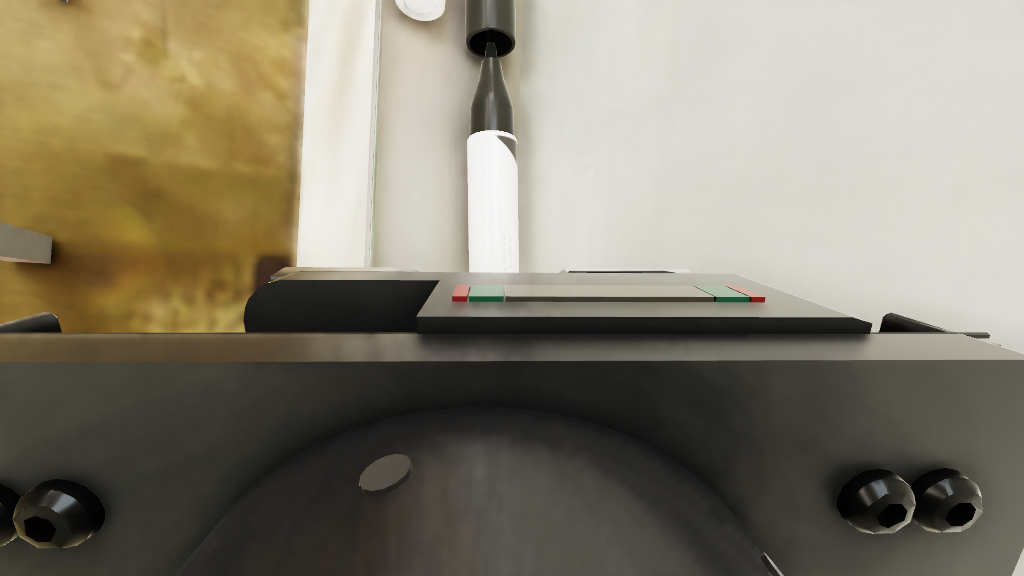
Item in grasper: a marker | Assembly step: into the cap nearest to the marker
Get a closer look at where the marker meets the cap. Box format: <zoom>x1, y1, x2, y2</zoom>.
<zoom>400, 0, 550, 150</zoom>
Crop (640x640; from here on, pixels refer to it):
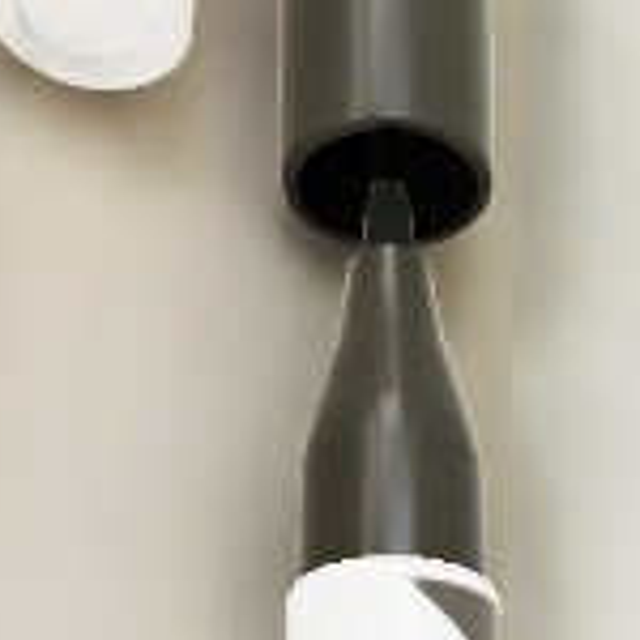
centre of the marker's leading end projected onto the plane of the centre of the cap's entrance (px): [387, 167]
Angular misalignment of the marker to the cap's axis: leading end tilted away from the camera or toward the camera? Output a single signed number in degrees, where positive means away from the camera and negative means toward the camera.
1
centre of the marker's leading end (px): [387, 177]
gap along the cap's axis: 0.8 mm
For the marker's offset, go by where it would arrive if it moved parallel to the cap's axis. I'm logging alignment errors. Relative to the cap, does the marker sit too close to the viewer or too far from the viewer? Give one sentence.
It sits too close to the viewer.
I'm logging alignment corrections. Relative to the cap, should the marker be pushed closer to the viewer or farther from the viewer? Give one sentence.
It should be pushed farther from the viewer.
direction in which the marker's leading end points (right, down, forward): [-0.01, -1.00, 0.01]
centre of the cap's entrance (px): [387, 189]
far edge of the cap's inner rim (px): [388, 242]
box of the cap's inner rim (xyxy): [296, 130, 478, 241]
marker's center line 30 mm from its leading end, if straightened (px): [392, 546]
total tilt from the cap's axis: 1°
